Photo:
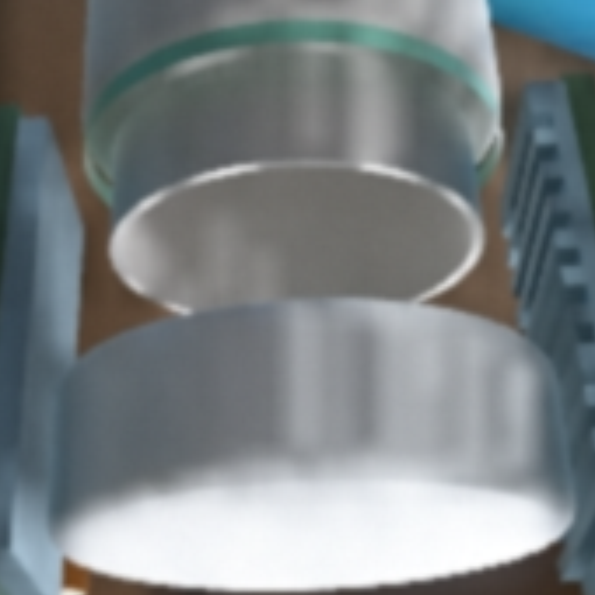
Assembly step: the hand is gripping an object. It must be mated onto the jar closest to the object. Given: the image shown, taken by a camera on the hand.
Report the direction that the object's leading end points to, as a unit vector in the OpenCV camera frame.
[-0.03, -0.88, 0.48]

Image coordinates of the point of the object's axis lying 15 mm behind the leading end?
[311, 538]

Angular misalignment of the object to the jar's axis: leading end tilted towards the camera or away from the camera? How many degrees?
towards, 1°

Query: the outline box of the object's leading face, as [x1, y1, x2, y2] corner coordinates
[56, 291, 553, 458]

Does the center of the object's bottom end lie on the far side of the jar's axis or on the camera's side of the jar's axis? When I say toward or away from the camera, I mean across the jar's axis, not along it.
camera's side

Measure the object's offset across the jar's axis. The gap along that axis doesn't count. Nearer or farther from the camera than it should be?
nearer

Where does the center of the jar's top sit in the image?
[296, 254]

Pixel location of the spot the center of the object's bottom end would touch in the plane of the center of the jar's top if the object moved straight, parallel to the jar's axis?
[296, 224]

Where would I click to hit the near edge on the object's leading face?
[299, 292]

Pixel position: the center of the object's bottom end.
[303, 389]

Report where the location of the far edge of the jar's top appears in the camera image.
[299, 327]

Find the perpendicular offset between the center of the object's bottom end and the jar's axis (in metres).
0.008 m
